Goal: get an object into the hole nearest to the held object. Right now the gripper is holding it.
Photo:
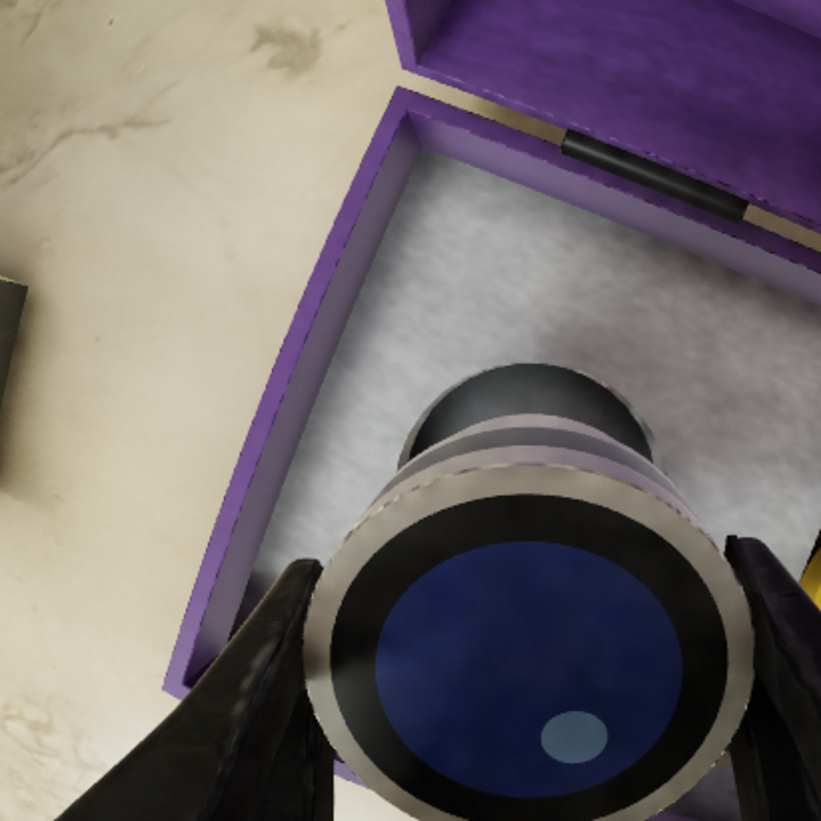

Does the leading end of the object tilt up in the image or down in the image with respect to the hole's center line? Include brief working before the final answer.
Leading end at (530, 551)
30 mm back along its center line: (529, 624)
If it were straight, that would be at (532, 598)
The difference has a component of 26.8 px down in the image
At about 6.86 px/mm, that's 26.8 / 6.86 = 3.9 mm
Its tail end leans asin(3.9 / 30) = 7° that way, so its leading end points up in the image
Answer: up
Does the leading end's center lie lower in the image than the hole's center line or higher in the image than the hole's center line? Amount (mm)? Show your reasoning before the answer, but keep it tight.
Leading end at (530, 551), hole at (531, 498)
Gap along the axis ≈ 28.2 mm
Pushed straight in, it lands at (530, 522)
Its miss has a component of 24.1 px down in the image
Scale that way ≈ 4.66 px/mm
Offset = 24.1 / 4.66 = 5.2 mm
Answer: 5.2 mm lower
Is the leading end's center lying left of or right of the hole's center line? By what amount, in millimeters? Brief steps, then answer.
Leading end at (530, 551), hole at (531, 498)
Gap along the axis ≈ 28.2 mm
Pushed straight in, it lands at (530, 522)
Its miss has a component of 0.9 px left
Scale that way ≈ 4.8 px/mm
Offset = 0.9 / 4.8 = 0.2 mm
Answer: 0.2 mm left
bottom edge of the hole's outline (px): (531, 629)
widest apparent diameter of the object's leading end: 281 px
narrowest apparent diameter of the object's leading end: 258 px
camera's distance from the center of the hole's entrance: 16.2 cm
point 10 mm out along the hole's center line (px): (531, 505)
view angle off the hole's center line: 9 degrees
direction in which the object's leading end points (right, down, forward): [-0.01, 0.02, 1.00]
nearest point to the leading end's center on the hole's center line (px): (532, 522)
